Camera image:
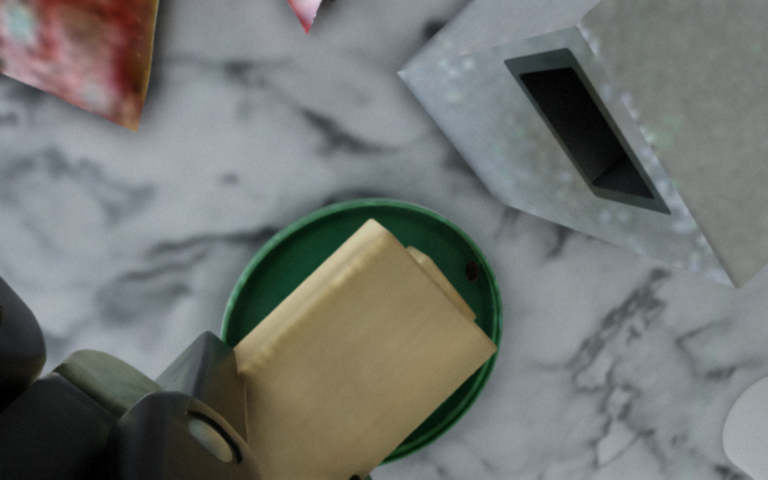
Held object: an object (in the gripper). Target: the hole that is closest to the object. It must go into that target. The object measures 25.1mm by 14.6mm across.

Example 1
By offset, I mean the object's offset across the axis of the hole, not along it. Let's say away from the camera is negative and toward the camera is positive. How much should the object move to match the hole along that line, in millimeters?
-2.8 mm
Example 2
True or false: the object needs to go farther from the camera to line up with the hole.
True
